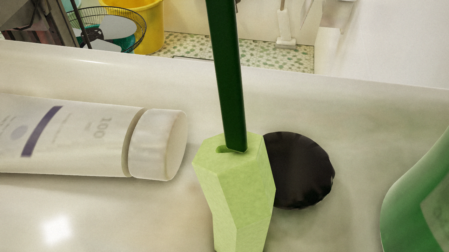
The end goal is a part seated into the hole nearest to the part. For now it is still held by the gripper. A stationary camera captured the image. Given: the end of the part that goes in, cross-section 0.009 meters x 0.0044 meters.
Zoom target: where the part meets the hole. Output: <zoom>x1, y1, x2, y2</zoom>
<zoom>170, 70, 270, 170</zoom>
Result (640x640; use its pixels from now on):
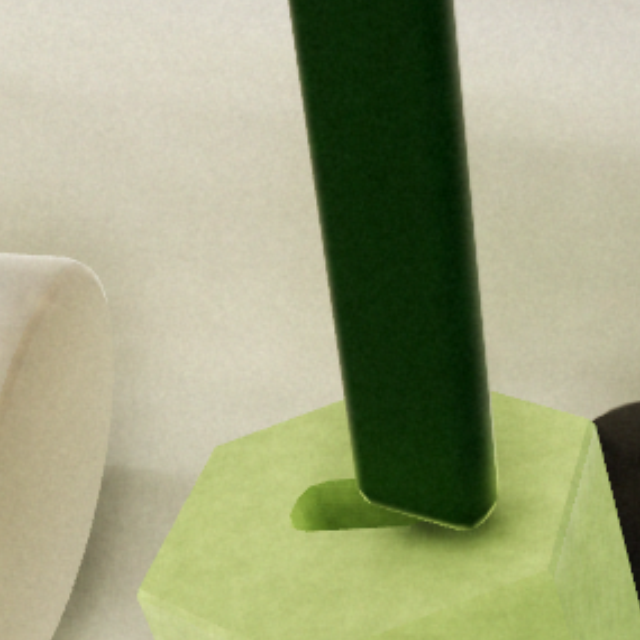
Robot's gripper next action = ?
Tilt the part's rear end 8° left and 5° farther from the camera, pivoting on its leading end. Twist it 17° counterclockwise, as seen from its rear end. Move the part 3.7 mm left and 3.8 mm farther from the camera. Then push it straight in.
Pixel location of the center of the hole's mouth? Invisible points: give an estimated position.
(366, 502)
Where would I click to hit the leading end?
(429, 505)
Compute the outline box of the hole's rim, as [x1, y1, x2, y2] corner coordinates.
[289, 474, 444, 531]
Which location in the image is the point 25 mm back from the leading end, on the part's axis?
(388, 148)
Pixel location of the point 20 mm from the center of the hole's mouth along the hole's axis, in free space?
(278, 232)
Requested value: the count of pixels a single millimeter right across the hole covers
15.7
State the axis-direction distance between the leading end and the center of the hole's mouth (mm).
0.9 mm
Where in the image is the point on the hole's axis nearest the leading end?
(363, 492)
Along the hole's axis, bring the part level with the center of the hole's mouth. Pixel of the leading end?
(433, 516)
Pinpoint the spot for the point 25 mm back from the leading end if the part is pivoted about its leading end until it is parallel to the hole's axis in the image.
(321, 148)
